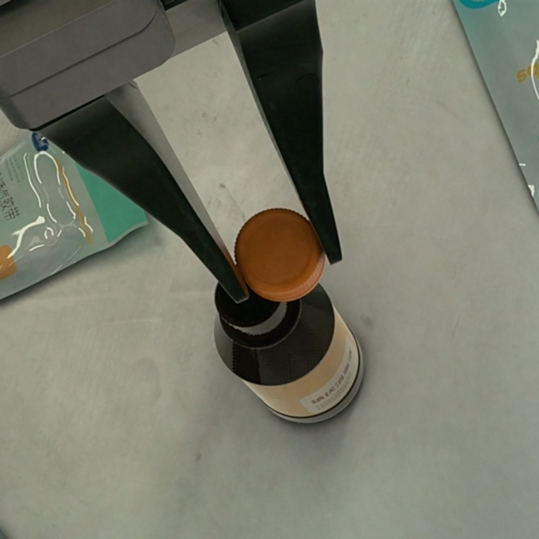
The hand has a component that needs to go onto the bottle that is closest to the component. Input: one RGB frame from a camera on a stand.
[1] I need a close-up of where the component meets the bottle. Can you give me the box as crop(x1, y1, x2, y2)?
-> crop(170, 130, 430, 390)
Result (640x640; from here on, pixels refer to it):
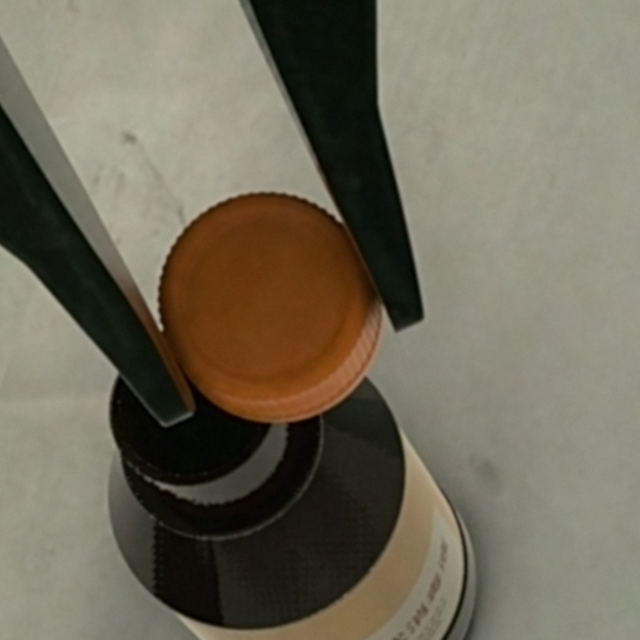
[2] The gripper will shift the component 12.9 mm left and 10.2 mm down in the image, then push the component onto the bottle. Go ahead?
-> Not yet. Tilt the component's top 6 deg left and 10 deg up in the image, pivoting on its lower end. Then make that move, and guide it straight on.
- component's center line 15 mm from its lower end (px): [263, 296]
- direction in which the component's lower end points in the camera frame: [0.13, 0.18, 0.98]
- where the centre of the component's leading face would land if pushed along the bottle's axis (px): [282, 324]
